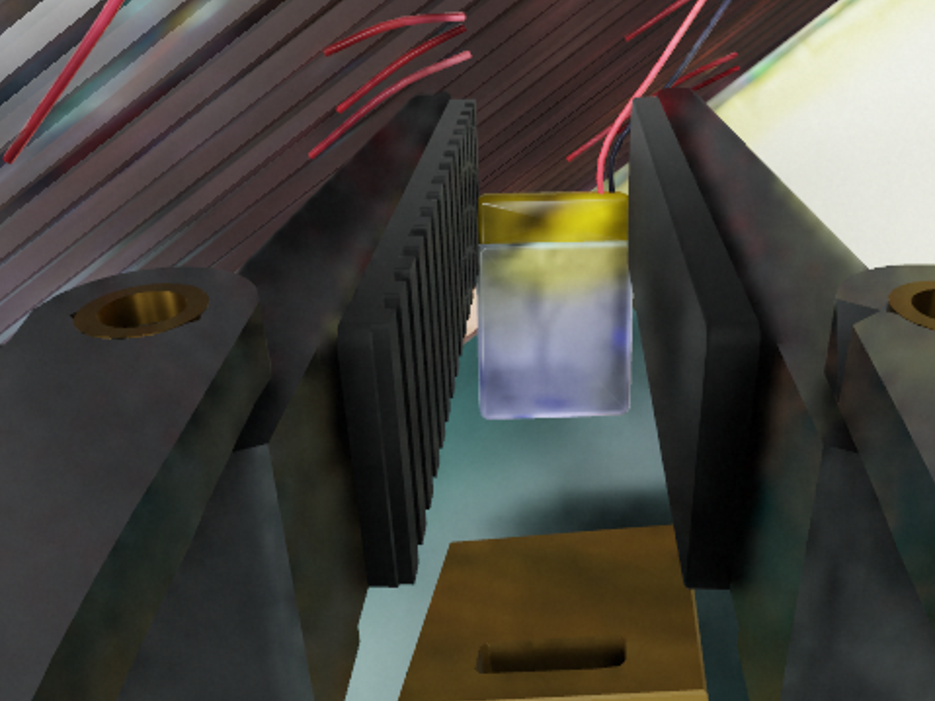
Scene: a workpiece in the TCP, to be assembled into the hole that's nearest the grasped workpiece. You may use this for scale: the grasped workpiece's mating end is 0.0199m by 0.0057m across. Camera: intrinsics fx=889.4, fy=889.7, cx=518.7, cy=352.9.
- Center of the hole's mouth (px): x=550, y=654
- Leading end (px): x=553, y=412
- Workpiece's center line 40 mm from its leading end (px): x=553, y=102
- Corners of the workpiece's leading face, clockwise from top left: x=479, y=408, x=623, y=404, x=631, y=416, x=480, y=422
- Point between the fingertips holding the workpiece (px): x=553, y=183
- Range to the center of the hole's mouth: 13.4 cm
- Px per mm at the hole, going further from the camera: 4.5
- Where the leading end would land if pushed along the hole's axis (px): x=587, y=631
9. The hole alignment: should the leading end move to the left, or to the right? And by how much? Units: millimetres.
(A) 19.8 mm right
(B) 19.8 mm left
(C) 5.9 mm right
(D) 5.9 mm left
D
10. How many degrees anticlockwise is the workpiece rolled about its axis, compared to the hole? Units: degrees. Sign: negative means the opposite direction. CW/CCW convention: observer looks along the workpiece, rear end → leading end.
10.8
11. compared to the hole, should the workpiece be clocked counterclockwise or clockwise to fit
clockwise
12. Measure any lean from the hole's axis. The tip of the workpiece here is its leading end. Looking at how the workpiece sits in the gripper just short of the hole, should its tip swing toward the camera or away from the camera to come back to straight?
Its tip should swing 3.7° away from the camera.
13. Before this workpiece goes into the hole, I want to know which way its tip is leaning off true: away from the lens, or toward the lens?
Toward the lens
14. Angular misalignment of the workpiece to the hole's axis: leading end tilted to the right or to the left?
Left
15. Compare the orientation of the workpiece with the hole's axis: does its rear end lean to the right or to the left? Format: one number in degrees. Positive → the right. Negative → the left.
8.4
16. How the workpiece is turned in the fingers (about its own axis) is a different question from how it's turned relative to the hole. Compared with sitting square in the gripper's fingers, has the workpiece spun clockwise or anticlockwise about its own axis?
Anticlockwise
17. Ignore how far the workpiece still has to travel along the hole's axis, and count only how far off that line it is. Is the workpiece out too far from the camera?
Yes
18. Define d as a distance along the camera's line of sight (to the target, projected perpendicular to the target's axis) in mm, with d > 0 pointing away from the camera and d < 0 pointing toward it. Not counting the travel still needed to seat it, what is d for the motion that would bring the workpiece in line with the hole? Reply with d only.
-3.8
